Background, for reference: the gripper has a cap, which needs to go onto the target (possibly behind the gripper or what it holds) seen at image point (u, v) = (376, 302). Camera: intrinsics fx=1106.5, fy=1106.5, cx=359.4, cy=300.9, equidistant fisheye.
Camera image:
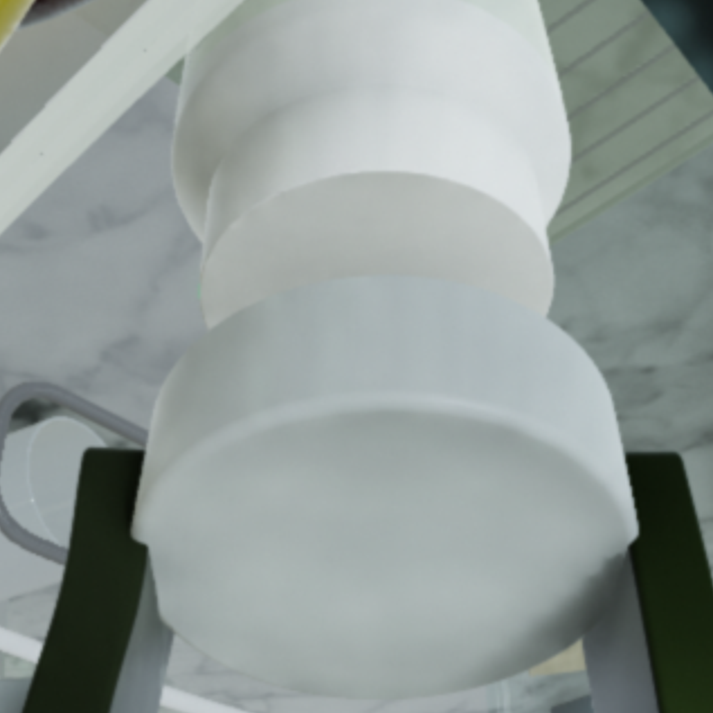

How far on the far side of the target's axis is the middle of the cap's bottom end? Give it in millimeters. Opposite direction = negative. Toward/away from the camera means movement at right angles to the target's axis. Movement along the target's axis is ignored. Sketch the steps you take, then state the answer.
Leading end at (383, 454), target at (376, 302)
Gap along the axis ≈ 22.2 mm
Pushed straight on, it lands at (377, 289)
Its miss has a component of 13.0 px nearer to the camera
Scale that way ≈ 5.77 px/mm
Offset = 13.0 / 5.77 = 2.3 mm
Final answer: -2.3

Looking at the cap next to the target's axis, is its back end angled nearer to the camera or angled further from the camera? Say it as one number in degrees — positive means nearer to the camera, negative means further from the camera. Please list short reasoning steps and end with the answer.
If it were straight, the cap would be seen about 57° from end-on
It's seen about 48° from end-on
Its back end leans 57 - 48 = 9° nearer to the camera, so its leading end points further from the camera
Final answer: 9

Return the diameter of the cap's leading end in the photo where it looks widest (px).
463 px

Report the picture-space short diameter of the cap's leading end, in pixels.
314 px

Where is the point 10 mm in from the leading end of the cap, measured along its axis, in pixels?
(384, 532)

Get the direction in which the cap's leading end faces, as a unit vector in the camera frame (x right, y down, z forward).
[0.01, -0.64, 0.77]
